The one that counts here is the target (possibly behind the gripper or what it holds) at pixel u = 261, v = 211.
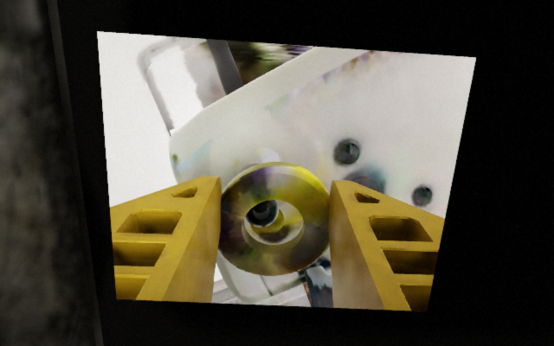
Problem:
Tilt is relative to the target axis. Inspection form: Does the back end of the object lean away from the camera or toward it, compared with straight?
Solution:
The back end leans 7° away from the camera.
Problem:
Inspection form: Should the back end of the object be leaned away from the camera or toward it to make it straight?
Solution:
The back end should be leaned 7° toward the camera.
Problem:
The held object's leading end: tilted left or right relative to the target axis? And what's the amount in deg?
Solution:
right, 9 deg
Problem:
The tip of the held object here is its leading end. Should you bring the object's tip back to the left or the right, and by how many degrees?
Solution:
The left, 9°
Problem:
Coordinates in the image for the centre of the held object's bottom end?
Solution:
(272, 218)
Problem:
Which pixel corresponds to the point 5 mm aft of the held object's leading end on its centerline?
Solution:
(272, 226)
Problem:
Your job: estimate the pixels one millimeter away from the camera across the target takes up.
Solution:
3.0
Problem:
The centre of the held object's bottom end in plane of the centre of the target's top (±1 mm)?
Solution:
no
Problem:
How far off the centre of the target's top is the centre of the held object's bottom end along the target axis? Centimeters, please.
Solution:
0.76 cm
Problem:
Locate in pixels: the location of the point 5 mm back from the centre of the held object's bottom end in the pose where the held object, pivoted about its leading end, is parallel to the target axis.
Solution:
(274, 224)
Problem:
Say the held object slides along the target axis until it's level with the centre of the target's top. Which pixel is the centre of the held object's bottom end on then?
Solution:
(269, 209)
